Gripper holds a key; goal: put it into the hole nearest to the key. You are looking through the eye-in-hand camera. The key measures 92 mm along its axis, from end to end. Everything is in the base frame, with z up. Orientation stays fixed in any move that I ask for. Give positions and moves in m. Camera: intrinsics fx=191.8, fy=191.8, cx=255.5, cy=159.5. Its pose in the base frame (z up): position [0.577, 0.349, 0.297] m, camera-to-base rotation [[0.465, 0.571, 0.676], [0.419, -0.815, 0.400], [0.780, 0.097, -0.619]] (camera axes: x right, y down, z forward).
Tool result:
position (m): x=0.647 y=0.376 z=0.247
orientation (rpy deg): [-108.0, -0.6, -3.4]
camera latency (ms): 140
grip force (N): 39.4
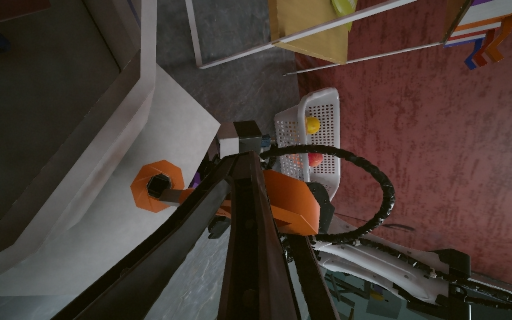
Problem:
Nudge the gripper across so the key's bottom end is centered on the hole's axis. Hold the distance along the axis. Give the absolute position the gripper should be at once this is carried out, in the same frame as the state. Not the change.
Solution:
x=0.643 y=0.381 z=0.247

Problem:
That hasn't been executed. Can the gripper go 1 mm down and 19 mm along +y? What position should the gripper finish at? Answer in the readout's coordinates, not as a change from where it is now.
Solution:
x=0.647 y=0.395 z=0.246
